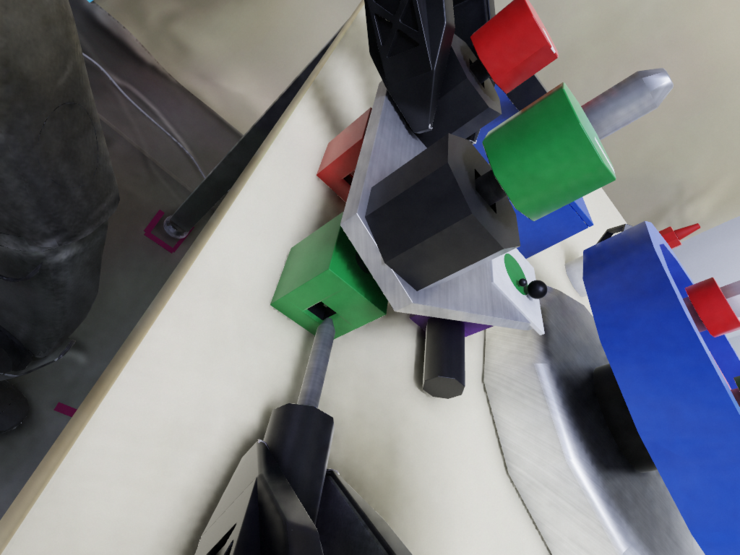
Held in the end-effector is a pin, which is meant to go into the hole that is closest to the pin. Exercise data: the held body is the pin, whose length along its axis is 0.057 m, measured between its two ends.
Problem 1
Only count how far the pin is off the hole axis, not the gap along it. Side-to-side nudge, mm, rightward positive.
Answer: -3 mm
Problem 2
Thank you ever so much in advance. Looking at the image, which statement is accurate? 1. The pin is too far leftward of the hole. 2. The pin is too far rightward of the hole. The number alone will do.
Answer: 2
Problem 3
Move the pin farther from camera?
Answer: Yes
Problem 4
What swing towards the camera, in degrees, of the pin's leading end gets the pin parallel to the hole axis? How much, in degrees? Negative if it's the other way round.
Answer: 0
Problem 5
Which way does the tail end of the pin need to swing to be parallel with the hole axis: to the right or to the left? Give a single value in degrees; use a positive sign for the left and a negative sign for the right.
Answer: 0
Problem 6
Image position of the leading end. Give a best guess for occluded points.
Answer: [329, 319]
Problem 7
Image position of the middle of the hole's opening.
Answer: [321, 312]
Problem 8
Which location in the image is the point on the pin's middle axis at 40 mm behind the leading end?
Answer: [292, 465]
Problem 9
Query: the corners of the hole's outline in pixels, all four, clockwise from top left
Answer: [306, 311], [320, 302], [336, 314], [322, 322]
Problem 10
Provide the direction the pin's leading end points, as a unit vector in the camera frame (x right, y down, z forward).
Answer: [0.13, -0.72, 0.68]
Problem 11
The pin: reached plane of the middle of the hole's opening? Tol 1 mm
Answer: No
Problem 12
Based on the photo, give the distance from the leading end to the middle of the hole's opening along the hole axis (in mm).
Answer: 3 mm
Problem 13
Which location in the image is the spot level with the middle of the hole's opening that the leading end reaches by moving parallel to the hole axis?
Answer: [331, 311]
